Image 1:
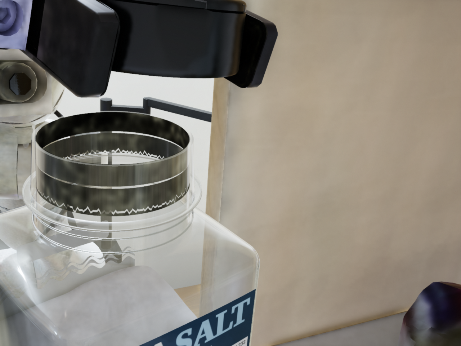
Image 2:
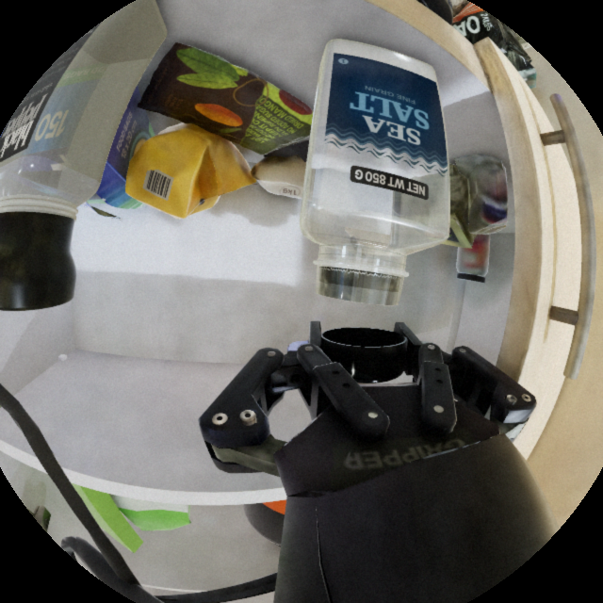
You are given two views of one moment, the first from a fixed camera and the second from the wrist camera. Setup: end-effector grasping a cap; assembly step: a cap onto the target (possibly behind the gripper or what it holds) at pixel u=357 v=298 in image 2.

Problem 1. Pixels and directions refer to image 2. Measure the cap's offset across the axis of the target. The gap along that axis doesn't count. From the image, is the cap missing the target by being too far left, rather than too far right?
No

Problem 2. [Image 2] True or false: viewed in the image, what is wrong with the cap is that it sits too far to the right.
True

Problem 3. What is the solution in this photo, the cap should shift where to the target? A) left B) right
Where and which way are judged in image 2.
A

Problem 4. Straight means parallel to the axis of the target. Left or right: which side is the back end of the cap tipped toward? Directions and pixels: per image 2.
Right

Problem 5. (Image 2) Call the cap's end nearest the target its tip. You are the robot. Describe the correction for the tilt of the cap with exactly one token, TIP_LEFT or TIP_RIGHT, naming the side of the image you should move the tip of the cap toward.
TIP_RIGHT

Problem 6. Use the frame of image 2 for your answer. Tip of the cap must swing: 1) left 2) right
2

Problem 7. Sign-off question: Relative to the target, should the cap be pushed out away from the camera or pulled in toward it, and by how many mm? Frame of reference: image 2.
In toward the camera, 6.0 mm

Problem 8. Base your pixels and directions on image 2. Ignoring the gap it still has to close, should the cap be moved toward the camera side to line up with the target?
Yes

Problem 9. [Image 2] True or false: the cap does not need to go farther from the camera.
True
